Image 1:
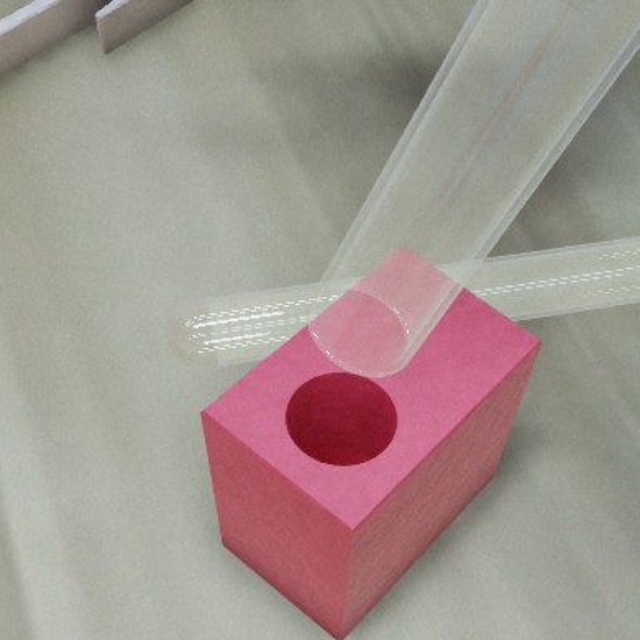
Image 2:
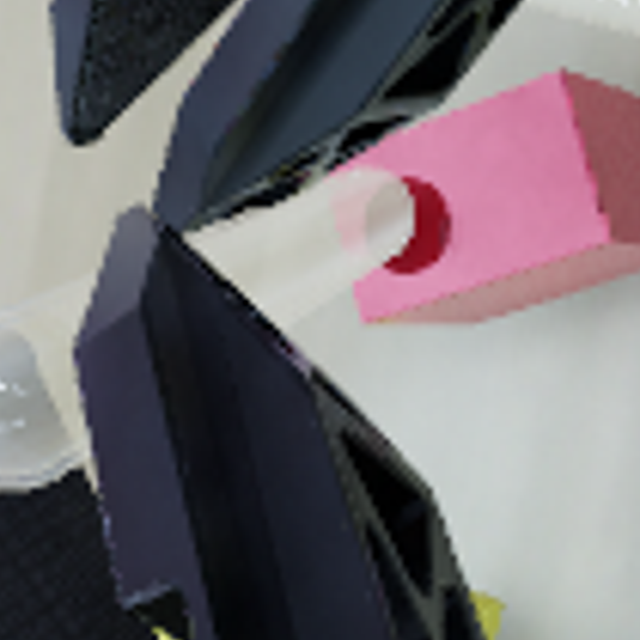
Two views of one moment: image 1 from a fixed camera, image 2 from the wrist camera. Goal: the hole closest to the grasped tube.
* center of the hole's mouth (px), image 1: (341, 417)
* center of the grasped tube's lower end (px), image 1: (360, 330)
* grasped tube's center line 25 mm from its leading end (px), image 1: (446, 196)
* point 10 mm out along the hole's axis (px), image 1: (344, 377)
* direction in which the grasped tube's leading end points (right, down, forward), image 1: [-0.45, 0.48, 0.75]
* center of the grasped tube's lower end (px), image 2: (367, 215)
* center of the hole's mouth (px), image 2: (406, 225)
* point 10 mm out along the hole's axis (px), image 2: (378, 222)
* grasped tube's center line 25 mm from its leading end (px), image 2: (334, 232)
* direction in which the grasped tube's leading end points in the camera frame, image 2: [0.21, -0.14, 0.97]
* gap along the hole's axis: 18.2 mm
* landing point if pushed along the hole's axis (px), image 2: (419, 221)
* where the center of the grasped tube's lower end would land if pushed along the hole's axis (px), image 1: (353, 408)
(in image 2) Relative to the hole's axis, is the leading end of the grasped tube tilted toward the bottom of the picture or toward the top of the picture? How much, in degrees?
7° up
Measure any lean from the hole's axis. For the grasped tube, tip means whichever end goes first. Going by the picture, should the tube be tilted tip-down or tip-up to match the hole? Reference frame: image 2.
tip-down
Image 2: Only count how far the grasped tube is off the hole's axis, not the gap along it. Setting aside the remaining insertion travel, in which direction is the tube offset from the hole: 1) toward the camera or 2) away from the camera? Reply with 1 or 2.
1
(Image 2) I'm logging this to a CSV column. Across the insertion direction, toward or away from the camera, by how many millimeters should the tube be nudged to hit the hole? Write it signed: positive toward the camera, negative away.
-2.2
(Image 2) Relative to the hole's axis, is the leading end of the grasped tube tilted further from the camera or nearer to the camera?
further
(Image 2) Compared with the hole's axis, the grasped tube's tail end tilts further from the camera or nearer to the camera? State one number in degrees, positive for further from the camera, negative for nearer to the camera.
-18
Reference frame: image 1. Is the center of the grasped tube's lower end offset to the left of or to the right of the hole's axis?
right
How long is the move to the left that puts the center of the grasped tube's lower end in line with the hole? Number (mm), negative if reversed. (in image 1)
1.5
